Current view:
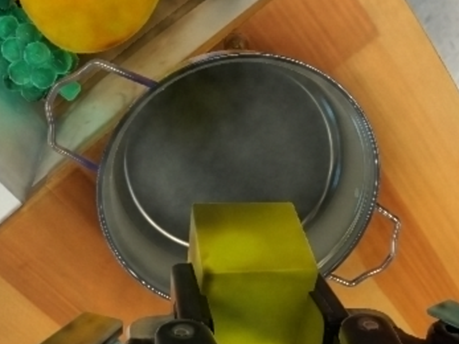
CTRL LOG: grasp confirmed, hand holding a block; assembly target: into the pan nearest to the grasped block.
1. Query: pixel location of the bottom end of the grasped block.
(237, 245)
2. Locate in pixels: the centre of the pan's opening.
(243, 196)
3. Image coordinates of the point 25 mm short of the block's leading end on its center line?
(252, 306)
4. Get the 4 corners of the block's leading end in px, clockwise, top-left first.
(191, 201), (292, 200), (276, 283), (185, 285)
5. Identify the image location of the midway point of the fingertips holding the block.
(241, 289)
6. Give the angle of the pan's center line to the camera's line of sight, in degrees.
29.2°
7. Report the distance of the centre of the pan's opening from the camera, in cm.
20.5 cm
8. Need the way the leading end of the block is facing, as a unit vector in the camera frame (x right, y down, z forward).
[-0.07, -0.55, 0.83]
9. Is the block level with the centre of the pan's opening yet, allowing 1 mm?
No
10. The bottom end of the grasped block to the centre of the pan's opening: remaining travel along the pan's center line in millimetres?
33.8 mm
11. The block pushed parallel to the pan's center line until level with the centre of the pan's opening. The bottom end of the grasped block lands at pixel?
(220, 192)
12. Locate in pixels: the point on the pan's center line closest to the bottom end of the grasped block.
(264, 249)
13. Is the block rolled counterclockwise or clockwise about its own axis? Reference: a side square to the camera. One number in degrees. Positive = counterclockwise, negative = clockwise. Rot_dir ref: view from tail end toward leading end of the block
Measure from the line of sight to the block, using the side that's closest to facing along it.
-16.9
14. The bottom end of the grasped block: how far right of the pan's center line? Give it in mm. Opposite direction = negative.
-7.0
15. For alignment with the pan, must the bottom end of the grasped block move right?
Yes
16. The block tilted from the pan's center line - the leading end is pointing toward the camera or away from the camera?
Toward
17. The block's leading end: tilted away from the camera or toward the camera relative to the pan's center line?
Toward
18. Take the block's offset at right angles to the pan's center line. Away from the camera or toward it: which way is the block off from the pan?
toward
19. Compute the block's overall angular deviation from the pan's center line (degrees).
7.3°
